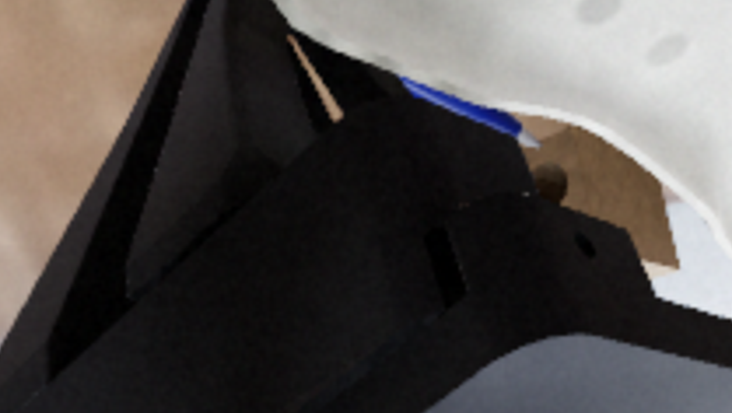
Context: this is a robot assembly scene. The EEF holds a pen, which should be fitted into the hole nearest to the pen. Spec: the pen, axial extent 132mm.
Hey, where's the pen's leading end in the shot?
(539, 145)

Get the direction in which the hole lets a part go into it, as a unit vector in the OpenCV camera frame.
[0.54, 0.28, 0.79]

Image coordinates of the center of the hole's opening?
(546, 186)

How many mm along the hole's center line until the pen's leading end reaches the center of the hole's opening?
2.3 mm

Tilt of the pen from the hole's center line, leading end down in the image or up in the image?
down

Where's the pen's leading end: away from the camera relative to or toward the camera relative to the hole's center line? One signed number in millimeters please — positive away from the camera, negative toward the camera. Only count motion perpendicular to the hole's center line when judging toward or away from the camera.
+3.4

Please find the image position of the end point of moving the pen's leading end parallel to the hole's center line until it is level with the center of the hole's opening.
(545, 147)

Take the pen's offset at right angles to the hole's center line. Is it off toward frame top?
Yes

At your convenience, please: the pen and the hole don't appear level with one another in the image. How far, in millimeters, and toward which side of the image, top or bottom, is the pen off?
Toward the top, 7.3 mm

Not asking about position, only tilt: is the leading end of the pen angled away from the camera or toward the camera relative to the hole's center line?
toward

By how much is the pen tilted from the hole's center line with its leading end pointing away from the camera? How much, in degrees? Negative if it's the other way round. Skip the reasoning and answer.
-14
